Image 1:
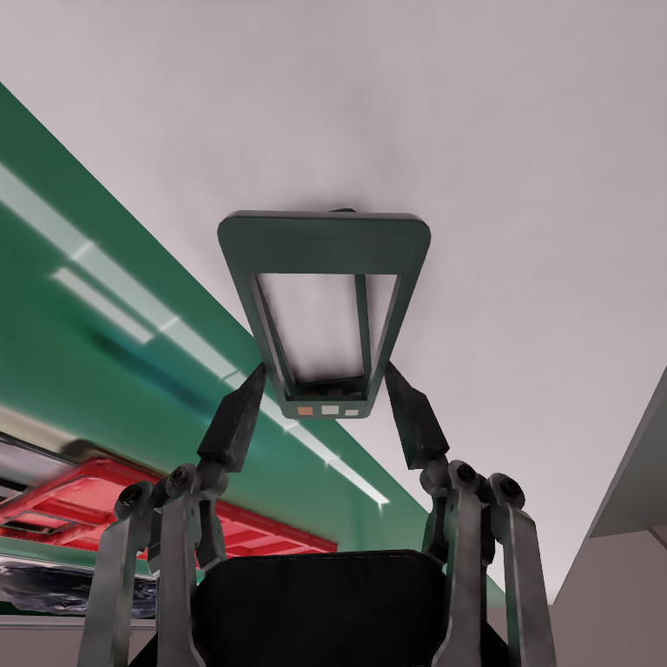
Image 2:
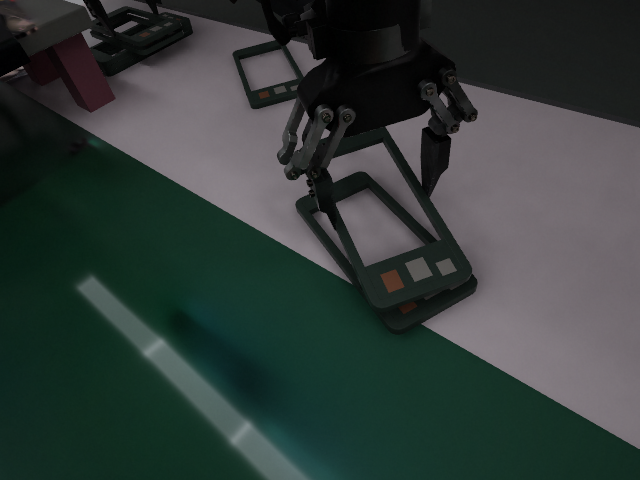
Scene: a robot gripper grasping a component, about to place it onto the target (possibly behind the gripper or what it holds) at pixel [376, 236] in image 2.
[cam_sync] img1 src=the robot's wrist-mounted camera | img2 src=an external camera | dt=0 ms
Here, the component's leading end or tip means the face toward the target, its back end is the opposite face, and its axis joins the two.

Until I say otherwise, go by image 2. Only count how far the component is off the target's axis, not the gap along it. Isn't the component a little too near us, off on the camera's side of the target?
No
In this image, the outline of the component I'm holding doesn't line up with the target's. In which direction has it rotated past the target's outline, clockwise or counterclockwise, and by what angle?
Clockwise, 10°.
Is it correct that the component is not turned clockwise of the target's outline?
No
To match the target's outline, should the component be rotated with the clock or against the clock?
against
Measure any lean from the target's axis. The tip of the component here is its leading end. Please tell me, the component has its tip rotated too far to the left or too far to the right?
Too far to the left.
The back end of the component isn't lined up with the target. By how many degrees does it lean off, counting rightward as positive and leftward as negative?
+4°
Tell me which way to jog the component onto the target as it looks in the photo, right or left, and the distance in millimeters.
Left, 3 millimeters
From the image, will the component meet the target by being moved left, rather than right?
Yes
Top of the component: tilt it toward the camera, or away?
Away
